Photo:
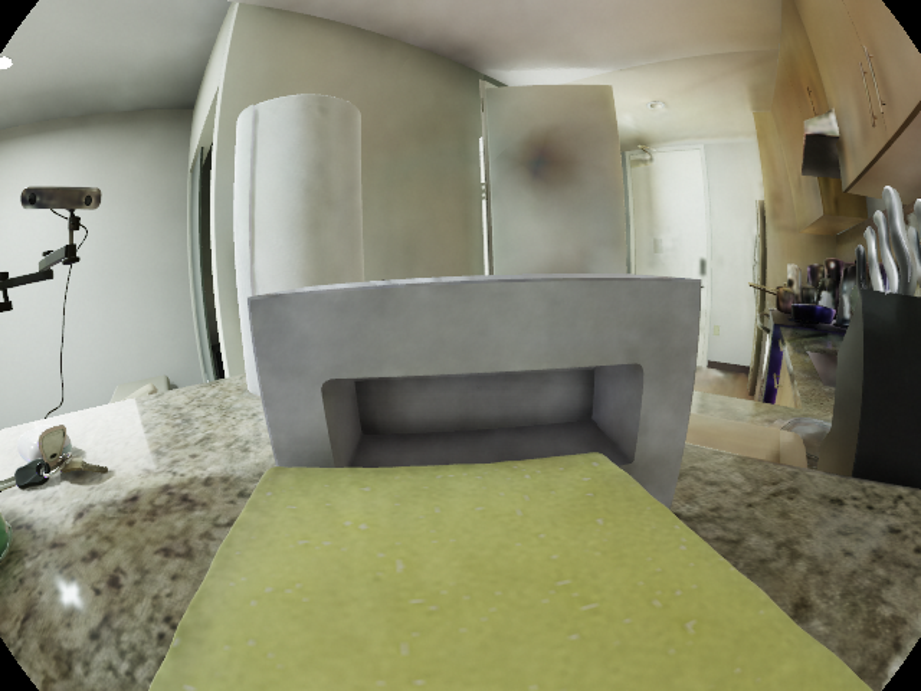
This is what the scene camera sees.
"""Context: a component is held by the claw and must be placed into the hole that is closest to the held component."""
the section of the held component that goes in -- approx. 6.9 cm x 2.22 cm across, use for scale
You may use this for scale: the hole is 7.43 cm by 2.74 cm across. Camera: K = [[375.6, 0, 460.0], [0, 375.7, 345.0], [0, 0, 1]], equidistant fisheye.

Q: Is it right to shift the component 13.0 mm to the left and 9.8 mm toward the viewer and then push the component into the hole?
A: No. That move goes the wrong way. Tilt the component's tail end 7 deg to the left, pivoting on its leading end. Roll it 3 deg anticlockwise, as seen from its tail end. Move the component 13.0 mm to the right and 9.8 mm toward the viewer. Then slide it straight in.

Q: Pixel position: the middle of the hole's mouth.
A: x=491, y=430

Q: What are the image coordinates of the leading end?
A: x=440, y=507

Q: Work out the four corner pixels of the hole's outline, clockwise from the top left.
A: x=319, y=379, x=645, y=360, x=633, y=463, x=338, y=486

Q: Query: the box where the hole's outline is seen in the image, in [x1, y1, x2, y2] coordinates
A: [319, 360, 645, 486]

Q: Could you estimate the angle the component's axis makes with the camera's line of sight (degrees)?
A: 35 deg

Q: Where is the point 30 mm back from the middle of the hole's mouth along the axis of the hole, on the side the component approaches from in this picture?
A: x=516, y=510

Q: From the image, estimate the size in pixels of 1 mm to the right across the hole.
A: 4.5

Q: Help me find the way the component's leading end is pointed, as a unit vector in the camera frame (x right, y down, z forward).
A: [-0.17, -0.17, 0.97]

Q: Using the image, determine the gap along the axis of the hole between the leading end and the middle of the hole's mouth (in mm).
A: 12.9 mm

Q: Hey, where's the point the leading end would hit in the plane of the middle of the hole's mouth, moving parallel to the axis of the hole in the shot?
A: x=440, y=475

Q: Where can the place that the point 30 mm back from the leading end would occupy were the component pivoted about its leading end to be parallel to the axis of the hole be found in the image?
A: x=442, y=626

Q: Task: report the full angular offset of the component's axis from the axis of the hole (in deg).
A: 7 deg
